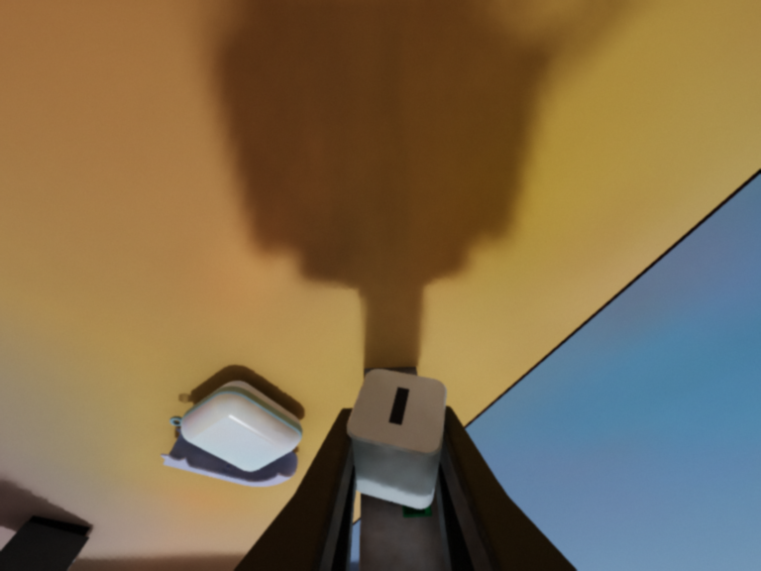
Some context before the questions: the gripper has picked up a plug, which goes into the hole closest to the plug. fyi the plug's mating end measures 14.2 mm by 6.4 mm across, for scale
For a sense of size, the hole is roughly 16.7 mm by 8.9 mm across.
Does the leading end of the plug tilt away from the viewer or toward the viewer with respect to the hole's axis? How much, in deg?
Away, 1°

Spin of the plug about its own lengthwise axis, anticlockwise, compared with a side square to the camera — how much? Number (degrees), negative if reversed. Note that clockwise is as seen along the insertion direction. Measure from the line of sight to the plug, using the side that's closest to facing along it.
-9

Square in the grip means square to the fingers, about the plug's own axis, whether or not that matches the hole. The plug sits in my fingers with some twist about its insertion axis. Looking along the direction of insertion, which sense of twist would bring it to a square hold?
Counterclockwise

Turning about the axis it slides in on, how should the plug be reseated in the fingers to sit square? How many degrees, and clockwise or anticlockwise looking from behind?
14 degrees anticlockwise

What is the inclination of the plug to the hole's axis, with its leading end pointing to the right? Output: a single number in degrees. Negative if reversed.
0

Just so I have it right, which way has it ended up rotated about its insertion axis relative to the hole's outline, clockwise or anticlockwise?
Clockwise

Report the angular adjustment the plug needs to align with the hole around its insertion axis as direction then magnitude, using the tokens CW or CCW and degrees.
CCW 17
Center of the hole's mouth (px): (414, 487)
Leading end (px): (396, 485)
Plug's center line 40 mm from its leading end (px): (399, 414)
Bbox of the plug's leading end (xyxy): [384, 464, 406, 508]
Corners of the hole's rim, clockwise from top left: (400, 464), (422, 463), (430, 513), (404, 514)
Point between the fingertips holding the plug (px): (395, 418)
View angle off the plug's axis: 26°
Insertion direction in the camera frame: [0.00, 0.87, 0.50]
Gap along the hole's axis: 1.0 mm
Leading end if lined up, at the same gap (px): (414, 486)
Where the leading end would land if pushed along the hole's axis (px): (396, 486)
